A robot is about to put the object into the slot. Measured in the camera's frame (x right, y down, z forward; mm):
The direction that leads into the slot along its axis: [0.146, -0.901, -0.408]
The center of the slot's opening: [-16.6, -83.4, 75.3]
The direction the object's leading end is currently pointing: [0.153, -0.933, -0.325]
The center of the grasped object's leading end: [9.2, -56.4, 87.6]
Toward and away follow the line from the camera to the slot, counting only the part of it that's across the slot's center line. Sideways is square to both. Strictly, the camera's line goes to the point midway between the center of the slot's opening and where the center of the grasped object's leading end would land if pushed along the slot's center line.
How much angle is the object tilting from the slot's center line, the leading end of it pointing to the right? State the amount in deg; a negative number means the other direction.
1
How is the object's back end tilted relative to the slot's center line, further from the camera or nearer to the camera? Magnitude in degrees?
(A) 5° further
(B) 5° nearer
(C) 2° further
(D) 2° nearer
B
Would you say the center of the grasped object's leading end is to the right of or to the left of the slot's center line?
right
